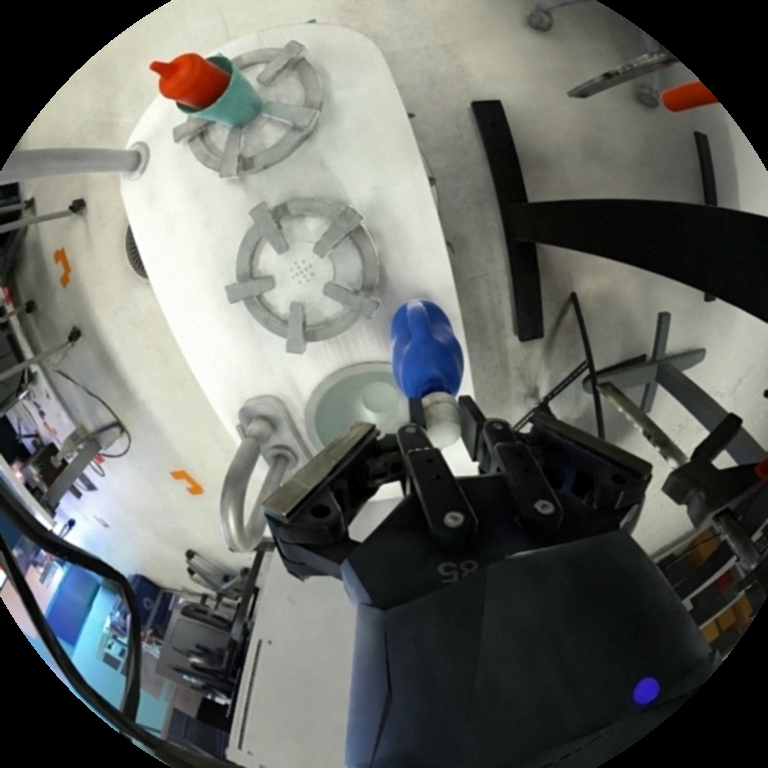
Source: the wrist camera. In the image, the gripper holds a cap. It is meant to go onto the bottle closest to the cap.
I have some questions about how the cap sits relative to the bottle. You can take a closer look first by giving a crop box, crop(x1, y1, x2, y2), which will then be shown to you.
crop(390, 360, 490, 460)
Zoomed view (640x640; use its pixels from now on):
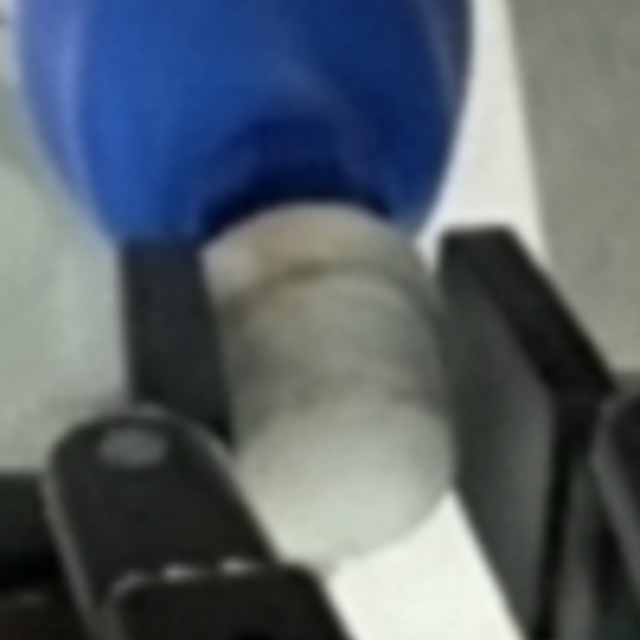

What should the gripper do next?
Shift the cap 2 mm towards the camera. Then slide it straight on.

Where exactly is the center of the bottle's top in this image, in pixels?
(292, 246)

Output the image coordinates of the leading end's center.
(306, 315)

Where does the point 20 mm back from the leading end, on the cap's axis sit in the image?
(337, 451)

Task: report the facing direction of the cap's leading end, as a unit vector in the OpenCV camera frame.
[0.01, -0.50, 0.87]

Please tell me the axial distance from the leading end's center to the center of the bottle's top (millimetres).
8 mm

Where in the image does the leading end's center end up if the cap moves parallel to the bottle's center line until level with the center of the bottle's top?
(295, 265)
